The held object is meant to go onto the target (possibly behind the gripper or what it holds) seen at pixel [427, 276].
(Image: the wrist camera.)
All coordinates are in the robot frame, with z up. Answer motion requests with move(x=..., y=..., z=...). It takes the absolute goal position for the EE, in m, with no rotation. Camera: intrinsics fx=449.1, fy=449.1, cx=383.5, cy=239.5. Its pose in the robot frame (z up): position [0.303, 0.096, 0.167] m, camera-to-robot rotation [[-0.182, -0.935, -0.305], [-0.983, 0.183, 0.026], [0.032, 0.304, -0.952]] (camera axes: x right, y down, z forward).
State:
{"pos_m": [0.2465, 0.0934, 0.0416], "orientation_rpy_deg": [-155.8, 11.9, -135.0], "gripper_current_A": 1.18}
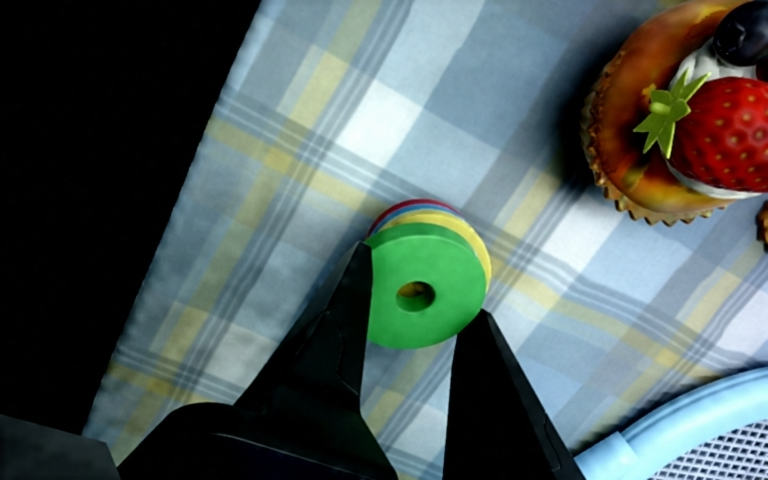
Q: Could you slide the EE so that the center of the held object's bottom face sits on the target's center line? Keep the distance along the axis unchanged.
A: move(x=0.2423, y=0.0875, z=0.0416)
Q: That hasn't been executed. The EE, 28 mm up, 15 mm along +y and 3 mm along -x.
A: move(x=0.2435, y=0.1084, z=0.0696)
